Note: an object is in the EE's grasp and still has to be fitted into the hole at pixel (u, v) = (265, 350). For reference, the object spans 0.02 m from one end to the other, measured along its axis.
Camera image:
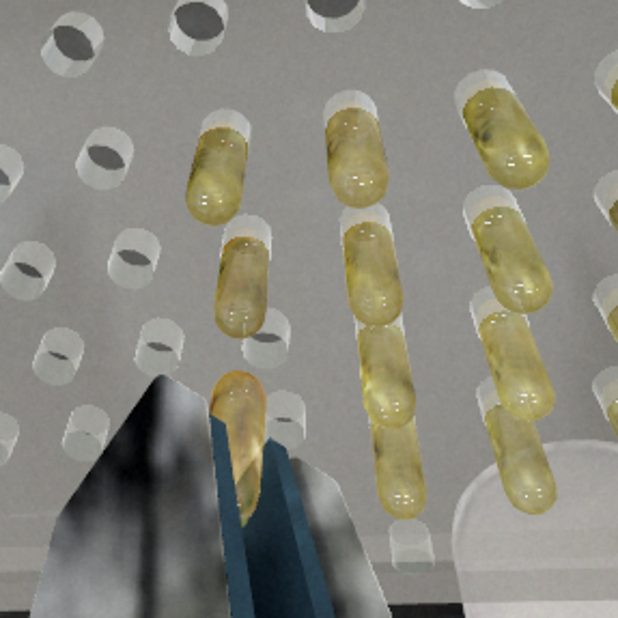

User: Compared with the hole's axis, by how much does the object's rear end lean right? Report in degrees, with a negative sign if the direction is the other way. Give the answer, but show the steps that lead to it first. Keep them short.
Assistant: Leading end at [240, 380]
10 mm back along its center line: [233, 446]
If it were straight, that would be at [234, 449]
The difference has a component of 0.4 px left
At about 9.96 px/mm, that's 0.4 / 9.96 = 0.0 mm
Its rear end leans asin(0.0 / 10) = 0° that way
Answer: 0
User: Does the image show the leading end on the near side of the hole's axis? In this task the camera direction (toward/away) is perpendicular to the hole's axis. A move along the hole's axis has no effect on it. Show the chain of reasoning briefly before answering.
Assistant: Leading end at [240, 380], hole at [265, 350]
Gap along the axis ≈ 17.2 mm
Pushed straight in, it lands at [248, 289]
Its miss has a component of 59.8 px to the near side
Scale that way ≈ 5.98 px/mm
Offset = 59.8 / 5.98 = 10.0 mm
Answer: yes
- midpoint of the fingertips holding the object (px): [197, 505]
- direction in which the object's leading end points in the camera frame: [0.13, -0.41, 0.90]
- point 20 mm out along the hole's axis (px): [259, 467]
